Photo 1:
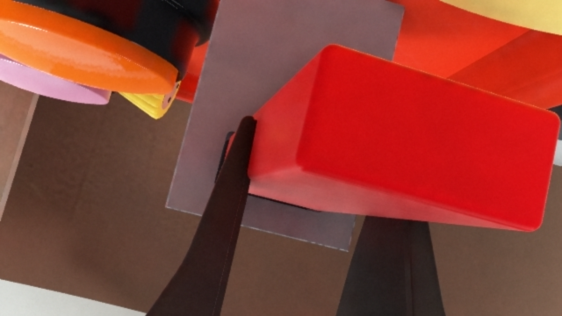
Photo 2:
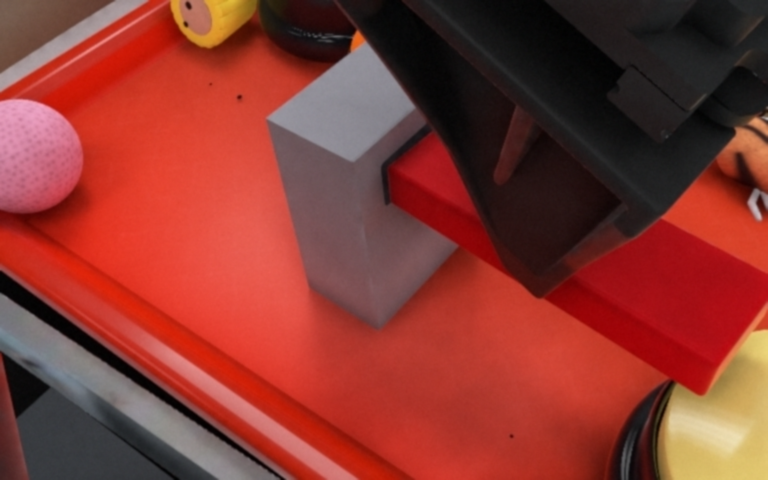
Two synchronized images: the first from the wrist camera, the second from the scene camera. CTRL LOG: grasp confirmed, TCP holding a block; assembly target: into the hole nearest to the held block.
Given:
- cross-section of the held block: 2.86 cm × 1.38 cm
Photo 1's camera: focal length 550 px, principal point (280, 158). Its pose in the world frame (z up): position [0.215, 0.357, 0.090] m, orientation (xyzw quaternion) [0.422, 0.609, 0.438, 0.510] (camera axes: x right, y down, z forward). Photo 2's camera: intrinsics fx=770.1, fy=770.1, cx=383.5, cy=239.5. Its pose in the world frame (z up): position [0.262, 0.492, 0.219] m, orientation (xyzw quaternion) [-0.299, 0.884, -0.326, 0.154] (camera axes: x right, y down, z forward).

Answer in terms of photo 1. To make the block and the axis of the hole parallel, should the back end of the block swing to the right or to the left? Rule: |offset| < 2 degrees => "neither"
left
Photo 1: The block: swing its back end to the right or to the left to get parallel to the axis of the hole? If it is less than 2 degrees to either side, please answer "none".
left
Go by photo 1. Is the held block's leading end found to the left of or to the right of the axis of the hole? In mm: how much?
0.0 mm
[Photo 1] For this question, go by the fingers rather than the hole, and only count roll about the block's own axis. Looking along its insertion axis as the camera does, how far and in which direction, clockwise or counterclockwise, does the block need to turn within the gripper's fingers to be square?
It needs to turn 1.6° counterclockwise in the fingers.
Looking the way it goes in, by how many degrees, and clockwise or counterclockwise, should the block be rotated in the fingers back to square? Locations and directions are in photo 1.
It should be rotated 1.6° counterclockwise back to square.
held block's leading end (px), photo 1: (276, 173)
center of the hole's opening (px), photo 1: (275, 172)
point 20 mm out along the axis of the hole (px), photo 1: (285, 168)
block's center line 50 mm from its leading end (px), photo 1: (330, 161)
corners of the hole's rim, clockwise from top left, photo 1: (227, 129), (336, 158), (322, 213), (213, 186)
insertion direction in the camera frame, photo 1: [-0.13, 0.07, 0.99]
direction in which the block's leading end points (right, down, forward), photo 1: [-0.20, 0.07, 0.98]
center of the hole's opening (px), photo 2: (418, 154)
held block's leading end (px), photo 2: (422, 156)
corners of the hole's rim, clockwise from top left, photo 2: (380, 165), (450, 101), (451, 144), (385, 207)
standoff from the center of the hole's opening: 1.8 mm
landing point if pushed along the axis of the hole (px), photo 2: (417, 153)
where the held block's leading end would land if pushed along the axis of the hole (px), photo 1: (275, 173)
